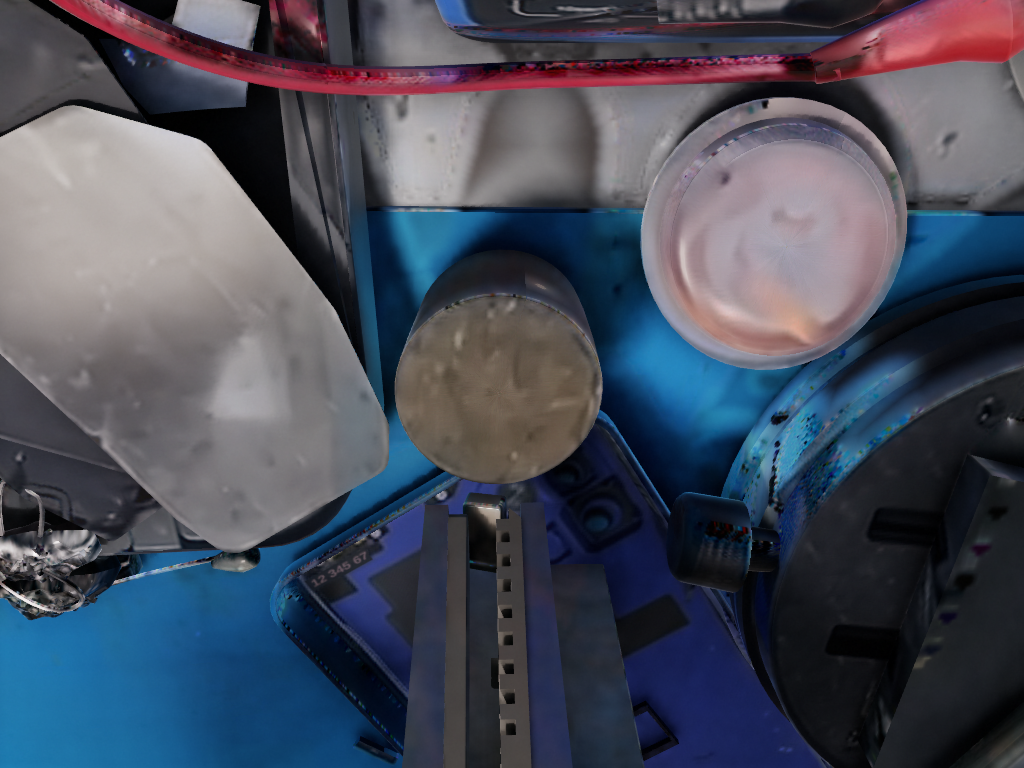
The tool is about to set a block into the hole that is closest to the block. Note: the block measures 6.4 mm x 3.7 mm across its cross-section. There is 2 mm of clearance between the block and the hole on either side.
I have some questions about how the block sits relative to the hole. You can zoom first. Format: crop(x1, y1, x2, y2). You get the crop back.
crop(300, 398, 670, 768)
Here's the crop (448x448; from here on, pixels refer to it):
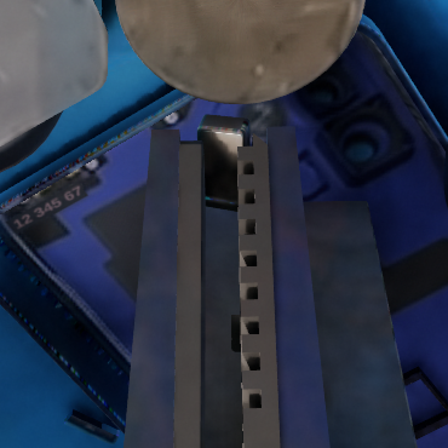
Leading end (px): [224, 203]
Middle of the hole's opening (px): [266, 332]
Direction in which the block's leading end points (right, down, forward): [-0.01, 0.92, 0.40]
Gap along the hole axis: 24 mm
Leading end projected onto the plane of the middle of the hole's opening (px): [226, 342]
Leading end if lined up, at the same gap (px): [267, 194]
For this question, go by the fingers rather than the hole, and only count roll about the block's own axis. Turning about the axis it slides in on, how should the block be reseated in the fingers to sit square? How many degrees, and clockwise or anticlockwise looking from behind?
13 degrees anticlockwise
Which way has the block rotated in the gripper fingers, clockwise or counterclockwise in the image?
Clockwise
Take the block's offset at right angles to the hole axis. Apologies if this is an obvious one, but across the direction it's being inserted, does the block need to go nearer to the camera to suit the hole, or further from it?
further
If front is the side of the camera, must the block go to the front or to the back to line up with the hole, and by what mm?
To the back, 2 mm.
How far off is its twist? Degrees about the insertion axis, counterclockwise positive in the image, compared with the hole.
-13
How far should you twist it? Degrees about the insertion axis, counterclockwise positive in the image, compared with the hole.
+13
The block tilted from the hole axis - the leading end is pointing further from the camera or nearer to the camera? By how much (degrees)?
0 degrees
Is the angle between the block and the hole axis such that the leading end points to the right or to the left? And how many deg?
0 degrees
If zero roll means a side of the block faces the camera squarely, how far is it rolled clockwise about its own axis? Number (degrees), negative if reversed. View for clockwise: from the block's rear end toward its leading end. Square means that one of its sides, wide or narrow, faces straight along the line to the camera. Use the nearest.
+13
